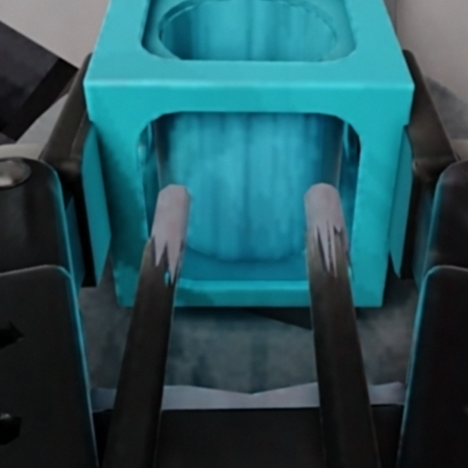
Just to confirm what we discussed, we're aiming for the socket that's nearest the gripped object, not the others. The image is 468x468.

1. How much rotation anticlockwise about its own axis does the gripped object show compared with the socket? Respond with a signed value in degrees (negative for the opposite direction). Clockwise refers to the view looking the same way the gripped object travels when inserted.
17.5
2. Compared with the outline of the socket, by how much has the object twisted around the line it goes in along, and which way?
Anticlockwise, 17.5°.
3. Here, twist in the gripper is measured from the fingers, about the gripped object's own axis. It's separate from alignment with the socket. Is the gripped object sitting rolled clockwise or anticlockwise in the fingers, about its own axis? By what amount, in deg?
Anticlockwise, 0.9 degrees
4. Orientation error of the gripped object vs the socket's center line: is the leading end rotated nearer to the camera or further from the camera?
Nearer
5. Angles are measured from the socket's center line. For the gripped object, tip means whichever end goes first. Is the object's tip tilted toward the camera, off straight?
Yes.
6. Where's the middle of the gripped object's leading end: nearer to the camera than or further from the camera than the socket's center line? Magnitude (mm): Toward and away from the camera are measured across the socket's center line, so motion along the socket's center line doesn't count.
Nearer, 7 mm
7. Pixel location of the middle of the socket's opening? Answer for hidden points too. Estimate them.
x=265, y=211
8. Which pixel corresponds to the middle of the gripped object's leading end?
x=249, y=218
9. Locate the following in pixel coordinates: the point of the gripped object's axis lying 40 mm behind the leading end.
x=248, y=35
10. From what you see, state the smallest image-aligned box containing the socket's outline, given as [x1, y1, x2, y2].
[115, 110, 394, 341]
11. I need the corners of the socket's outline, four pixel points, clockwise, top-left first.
x=198, y=110, x=394, y=152, x=352, y=341, x=115, y=281
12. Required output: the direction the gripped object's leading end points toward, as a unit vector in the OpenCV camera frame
[-0.03, 0.82, 0.58]
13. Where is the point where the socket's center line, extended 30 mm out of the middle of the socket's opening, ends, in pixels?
x=267, y=111
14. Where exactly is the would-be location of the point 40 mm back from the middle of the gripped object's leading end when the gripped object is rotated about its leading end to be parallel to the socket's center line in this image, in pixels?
x=247, y=65
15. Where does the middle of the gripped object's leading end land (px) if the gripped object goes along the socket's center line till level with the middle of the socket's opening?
x=249, y=241
